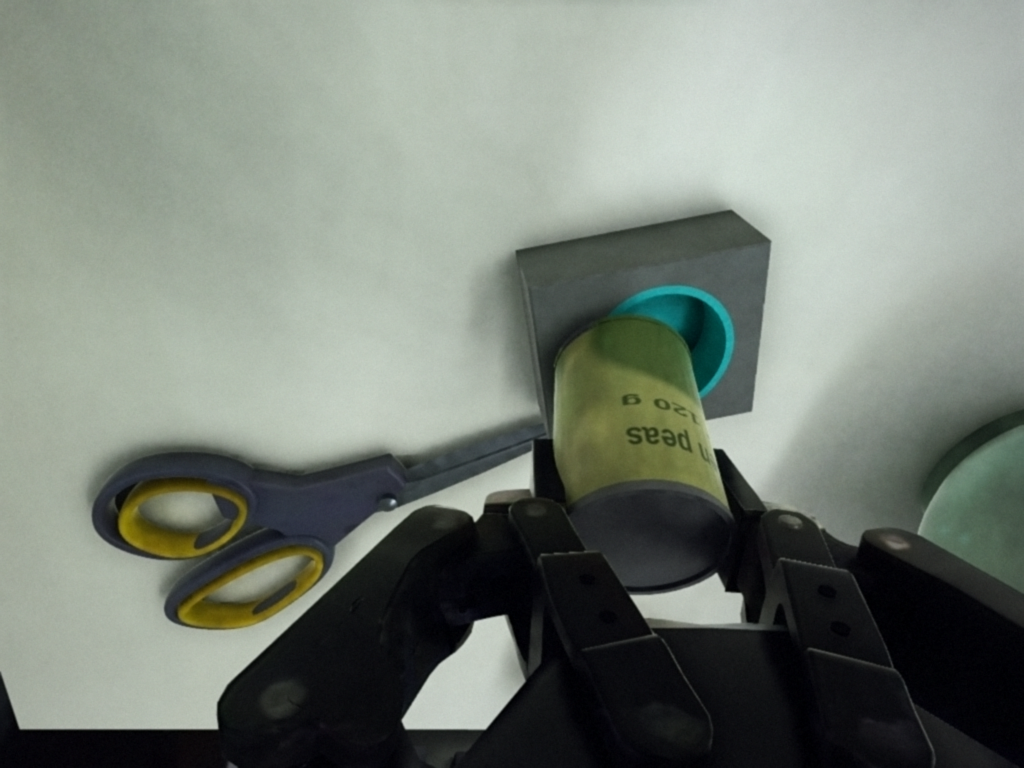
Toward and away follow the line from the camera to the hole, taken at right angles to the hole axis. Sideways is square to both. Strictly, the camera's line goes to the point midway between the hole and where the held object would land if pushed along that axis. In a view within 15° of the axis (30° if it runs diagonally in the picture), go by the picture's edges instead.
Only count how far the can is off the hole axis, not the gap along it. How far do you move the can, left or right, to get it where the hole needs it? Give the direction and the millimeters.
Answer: 12.5 mm right

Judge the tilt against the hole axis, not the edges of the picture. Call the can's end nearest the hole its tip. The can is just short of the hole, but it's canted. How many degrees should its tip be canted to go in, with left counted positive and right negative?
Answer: +12°

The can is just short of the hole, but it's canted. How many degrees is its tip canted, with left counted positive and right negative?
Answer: -12°
